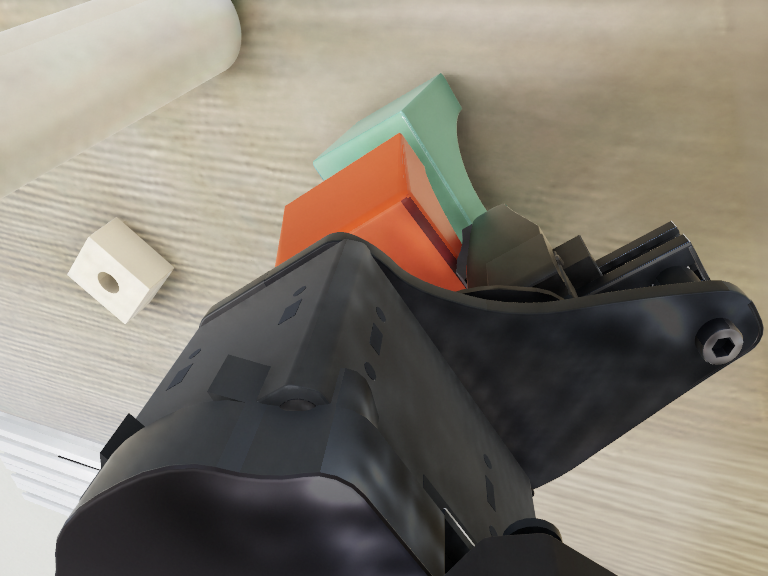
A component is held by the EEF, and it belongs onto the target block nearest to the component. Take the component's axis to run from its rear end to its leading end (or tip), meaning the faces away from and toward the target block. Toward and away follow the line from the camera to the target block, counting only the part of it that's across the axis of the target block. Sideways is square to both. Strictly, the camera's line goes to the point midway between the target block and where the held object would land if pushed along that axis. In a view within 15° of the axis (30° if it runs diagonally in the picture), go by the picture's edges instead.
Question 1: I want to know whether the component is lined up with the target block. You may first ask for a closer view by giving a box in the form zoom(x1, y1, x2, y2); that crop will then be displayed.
zoom(290, 0, 700, 410)
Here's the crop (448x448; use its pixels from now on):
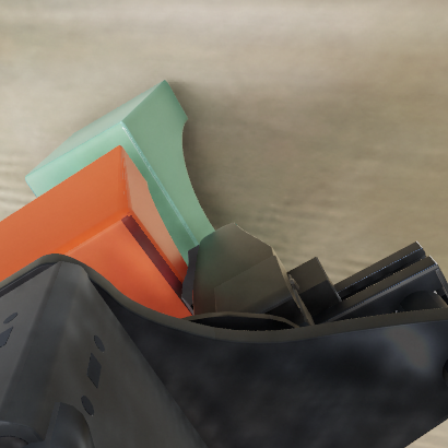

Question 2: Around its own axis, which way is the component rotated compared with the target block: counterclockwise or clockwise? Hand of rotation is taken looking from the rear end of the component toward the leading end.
Clockwise

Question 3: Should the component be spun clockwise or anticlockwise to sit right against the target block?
anticlockwise

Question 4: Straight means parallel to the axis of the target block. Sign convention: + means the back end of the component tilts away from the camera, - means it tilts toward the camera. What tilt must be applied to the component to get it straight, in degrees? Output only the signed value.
+14

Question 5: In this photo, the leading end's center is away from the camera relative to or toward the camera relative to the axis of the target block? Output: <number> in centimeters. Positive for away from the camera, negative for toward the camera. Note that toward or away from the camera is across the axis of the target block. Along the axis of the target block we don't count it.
-0.2

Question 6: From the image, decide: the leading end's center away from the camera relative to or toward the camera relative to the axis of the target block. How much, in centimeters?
Toward, 0.2 cm

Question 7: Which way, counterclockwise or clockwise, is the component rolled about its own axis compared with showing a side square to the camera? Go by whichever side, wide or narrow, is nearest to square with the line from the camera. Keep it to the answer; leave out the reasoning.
Counterclockwise

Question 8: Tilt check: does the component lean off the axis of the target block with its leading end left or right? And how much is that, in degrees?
Left, 21 degrees

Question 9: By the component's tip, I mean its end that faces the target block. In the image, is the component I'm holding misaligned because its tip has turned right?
No
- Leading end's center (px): [135, 287]
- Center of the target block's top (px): [140, 260]
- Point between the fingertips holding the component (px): [149, 320]
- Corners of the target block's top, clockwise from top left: [20, 178], [122, 119], [259, 342], [154, 373]
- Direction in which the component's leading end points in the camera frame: [-0.04, -0.57, 0.82]
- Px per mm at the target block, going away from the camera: 3.4
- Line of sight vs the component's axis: 33 degrees
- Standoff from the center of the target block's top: 1.2 cm
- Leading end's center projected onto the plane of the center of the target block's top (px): [153, 260]
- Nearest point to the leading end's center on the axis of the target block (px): [121, 288]
